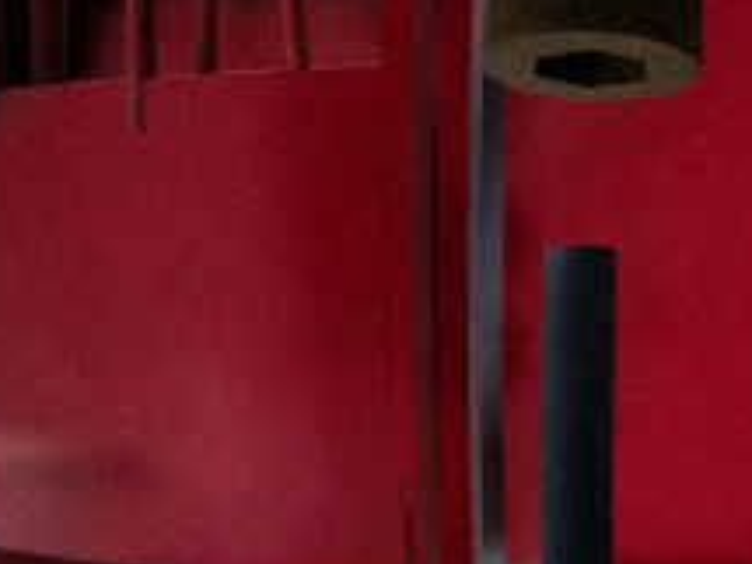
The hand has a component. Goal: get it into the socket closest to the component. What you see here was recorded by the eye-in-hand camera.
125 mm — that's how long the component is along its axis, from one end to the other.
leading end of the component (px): (581, 249)
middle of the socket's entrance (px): (591, 69)
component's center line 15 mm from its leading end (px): (580, 446)
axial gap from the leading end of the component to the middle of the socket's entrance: 13.9 mm
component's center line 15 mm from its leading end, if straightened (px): (575, 446)
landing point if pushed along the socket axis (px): (588, 76)
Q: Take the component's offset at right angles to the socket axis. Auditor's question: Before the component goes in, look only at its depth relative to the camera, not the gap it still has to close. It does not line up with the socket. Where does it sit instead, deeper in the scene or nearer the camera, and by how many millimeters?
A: Deeper in the scene, 1.8 mm
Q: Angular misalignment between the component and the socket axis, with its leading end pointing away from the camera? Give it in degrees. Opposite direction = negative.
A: -1
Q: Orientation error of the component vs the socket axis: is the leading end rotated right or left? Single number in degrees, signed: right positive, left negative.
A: -1
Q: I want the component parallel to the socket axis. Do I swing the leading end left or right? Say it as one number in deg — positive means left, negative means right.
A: -1
